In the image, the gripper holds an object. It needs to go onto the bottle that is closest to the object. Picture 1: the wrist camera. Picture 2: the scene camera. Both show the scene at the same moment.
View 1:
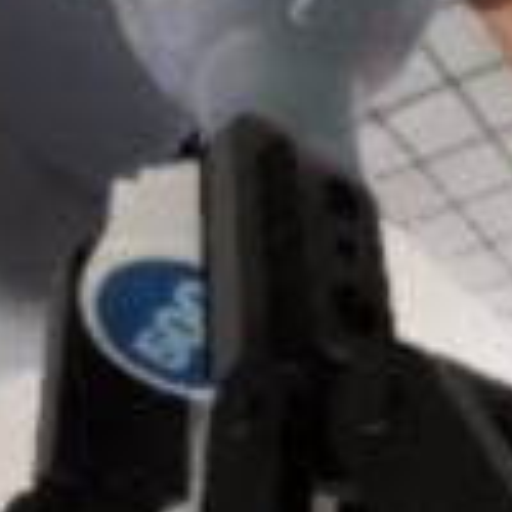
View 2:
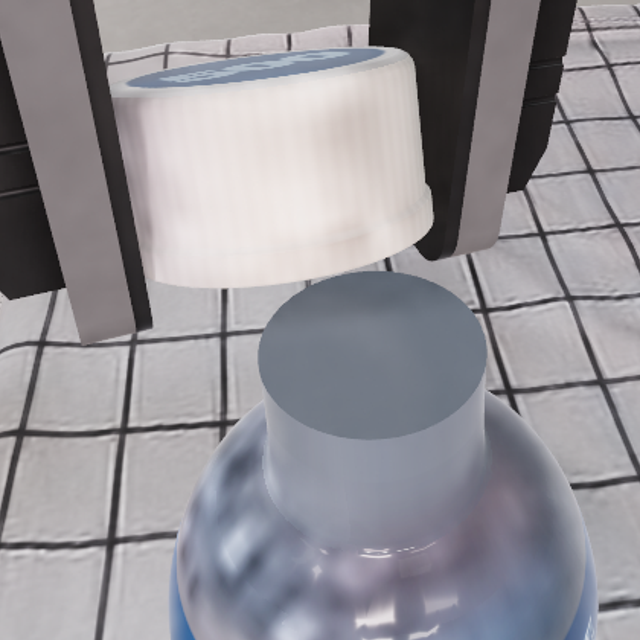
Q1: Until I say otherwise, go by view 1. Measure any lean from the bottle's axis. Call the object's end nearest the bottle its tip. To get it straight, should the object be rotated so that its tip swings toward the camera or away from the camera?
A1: Toward the camera

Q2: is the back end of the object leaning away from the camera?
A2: no

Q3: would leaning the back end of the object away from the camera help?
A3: yes

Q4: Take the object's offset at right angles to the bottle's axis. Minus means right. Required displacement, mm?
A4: -10 mm

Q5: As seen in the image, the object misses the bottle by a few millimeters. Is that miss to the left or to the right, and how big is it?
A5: To the left, 10 mm

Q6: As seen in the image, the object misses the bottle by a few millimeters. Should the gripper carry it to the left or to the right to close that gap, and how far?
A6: To the right, 10 mm

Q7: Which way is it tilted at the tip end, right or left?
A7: right
